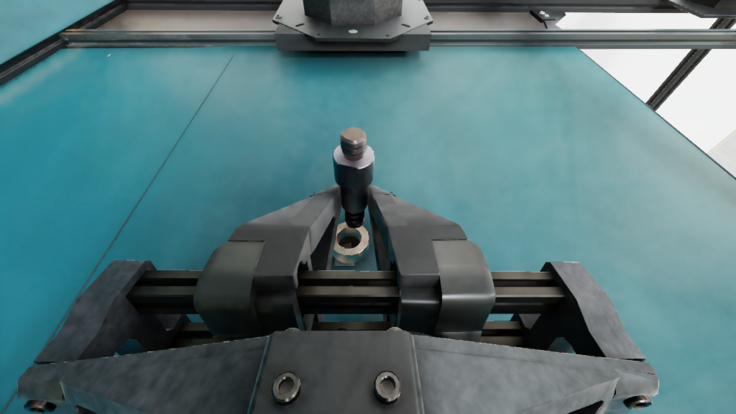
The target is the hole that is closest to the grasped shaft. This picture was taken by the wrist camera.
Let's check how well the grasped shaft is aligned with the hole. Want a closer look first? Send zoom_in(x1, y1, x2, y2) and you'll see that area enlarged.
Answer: zoom_in(310, 170, 410, 270)
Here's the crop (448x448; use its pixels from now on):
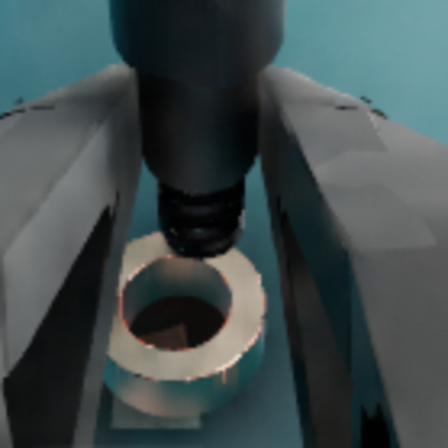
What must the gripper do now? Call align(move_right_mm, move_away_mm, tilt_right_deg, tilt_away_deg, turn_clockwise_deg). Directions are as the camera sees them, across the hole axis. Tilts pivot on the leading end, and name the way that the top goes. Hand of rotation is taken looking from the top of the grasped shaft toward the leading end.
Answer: align(-4.3, -7.9, -1, 1, 0)
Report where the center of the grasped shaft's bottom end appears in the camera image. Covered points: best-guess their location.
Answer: (202, 231)
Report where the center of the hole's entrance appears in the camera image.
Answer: (175, 302)
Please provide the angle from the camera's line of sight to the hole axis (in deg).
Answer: 33 degrees
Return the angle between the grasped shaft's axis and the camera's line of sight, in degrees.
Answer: 35 degrees
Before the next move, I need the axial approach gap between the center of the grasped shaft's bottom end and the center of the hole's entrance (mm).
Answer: 5.5 mm
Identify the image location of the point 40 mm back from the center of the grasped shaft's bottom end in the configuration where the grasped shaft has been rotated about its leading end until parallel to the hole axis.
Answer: (193, 26)
